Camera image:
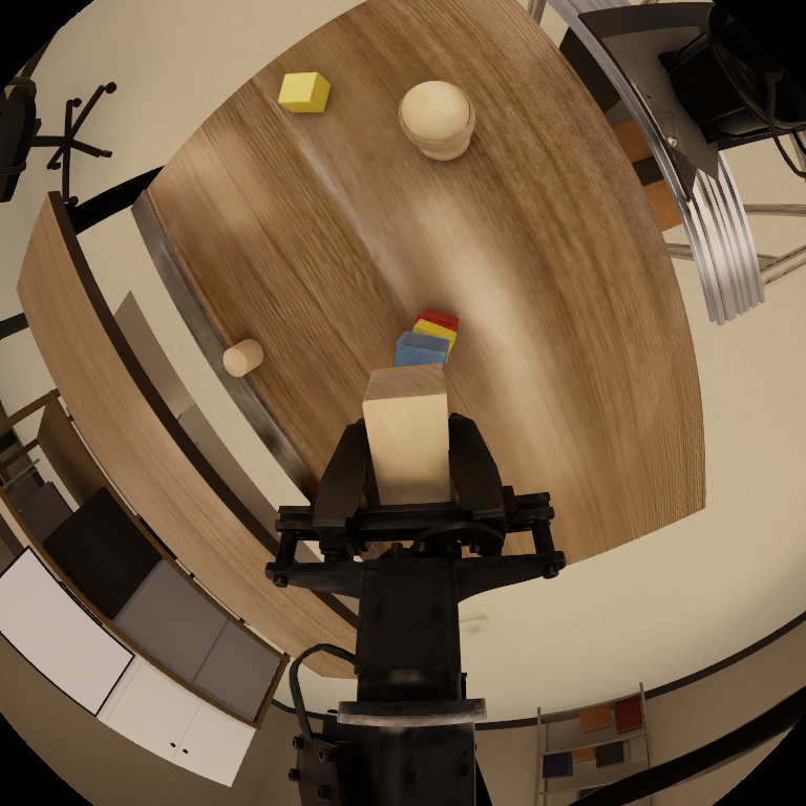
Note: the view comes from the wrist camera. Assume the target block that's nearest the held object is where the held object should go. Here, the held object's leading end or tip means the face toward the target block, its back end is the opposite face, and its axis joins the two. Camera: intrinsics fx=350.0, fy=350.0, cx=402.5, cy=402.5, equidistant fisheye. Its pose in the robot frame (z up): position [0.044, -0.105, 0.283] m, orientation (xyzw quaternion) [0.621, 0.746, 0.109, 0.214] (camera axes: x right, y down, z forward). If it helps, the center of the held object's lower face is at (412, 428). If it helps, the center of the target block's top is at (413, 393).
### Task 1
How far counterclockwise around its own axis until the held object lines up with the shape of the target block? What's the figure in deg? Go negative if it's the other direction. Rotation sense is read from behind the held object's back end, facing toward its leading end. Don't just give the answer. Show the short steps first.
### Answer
Across its leading end, its midline runs from (380, 430) to (445, 426)
Matched to the target block, that would run from (380, 424) to (444, 433)
So it's rolled about 14° counterclockwise
So: -14
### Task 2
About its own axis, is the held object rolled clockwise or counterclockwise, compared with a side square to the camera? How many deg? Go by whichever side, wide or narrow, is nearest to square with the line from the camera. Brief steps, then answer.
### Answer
Across its leading end, its midline runs from (380, 430) to (445, 426)
Square to the camera, that would run from (380, 427) to (445, 430)
So it's rolled about 7° counterclockwise
So: counterclockwise, 7°
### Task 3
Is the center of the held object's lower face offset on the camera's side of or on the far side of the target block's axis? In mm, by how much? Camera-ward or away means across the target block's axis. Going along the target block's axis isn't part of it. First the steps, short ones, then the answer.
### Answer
Leading end at (412, 428), target block at (413, 393)
Gap along the axis ≈ 57.5 mm
Pushed straight on, it lands at (427, 381)
Its miss has a component of 16.7 px towards the camera
Scale that way ≈ 1.51 px/mm
Offset = 16.7 / 1.51 = 11.1 mm
So: camera's side, 11.1 mm
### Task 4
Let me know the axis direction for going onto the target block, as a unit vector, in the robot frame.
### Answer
[0.00, 0.00, -1.00]
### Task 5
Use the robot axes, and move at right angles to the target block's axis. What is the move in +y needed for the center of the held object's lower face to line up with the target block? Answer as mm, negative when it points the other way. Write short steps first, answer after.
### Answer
Move right ≈ -5.5 mm, along [0.15, 0.99, 0.00]
Move away from the camera ≈ 11.1 mm, along [0.99, -0.15, 0.00]
y: -5.5 × 0.99 + 11.1 × -0.15 = -7.1 mm
So: -7.1
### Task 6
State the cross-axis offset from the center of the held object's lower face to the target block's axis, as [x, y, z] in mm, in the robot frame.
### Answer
[10.1, -7.1, 0.0]
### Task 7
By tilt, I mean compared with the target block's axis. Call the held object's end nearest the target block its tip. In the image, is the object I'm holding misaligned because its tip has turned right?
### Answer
No
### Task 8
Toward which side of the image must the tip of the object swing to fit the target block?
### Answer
Right
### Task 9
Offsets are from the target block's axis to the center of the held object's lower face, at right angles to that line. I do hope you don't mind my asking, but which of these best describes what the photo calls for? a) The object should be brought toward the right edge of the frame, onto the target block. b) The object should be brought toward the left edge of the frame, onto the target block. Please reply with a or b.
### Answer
b
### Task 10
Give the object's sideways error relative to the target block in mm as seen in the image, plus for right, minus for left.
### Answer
+5.5 mm
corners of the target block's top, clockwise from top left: (395, 342), (447, 352), (429, 440), (383, 430)
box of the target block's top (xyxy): [383, 342, 447, 440]
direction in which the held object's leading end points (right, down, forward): [0.05, -0.45, 0.89]
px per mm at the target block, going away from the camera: 1.5
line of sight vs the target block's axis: 26°
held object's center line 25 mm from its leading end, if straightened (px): (402, 460)
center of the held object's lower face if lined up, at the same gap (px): (394, 443)
